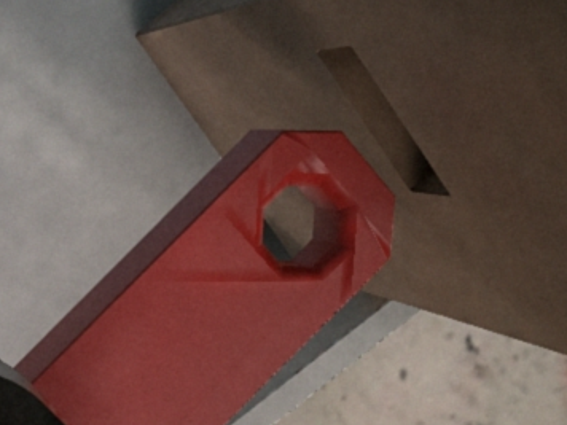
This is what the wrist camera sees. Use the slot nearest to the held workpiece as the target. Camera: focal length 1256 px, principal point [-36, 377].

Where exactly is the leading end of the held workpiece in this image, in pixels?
[350, 162]
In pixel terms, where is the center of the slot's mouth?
[382, 122]
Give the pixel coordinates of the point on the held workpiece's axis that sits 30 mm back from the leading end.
[165, 347]
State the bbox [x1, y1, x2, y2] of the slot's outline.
[315, 45, 451, 196]
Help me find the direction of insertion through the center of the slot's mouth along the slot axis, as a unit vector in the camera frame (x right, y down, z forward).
[0.78, -0.62, -0.04]
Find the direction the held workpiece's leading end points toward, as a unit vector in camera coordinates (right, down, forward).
[0.71, -0.71, 0.00]
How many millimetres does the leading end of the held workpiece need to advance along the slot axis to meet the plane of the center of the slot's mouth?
7.6 mm
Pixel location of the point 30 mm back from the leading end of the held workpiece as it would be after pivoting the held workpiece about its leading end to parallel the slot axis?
[144, 325]
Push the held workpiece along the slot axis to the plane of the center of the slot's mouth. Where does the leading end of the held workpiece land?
[403, 121]
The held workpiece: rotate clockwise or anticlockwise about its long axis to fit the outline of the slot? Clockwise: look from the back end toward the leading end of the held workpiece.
Anticlockwise
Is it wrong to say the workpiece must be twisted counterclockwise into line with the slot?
No
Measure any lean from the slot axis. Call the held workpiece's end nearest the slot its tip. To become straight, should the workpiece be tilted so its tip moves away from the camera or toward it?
It should be tilted so its tip moves toward the camera.
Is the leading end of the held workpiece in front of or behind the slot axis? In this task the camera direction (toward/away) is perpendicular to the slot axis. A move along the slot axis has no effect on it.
In front
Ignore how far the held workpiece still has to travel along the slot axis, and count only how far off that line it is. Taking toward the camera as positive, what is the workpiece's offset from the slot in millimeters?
5.7 mm
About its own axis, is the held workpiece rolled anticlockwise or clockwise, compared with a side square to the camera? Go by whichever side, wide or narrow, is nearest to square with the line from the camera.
Clockwise
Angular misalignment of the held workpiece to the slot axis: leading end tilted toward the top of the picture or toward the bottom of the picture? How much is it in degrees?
Up, 7°
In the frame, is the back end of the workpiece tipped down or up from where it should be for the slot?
down
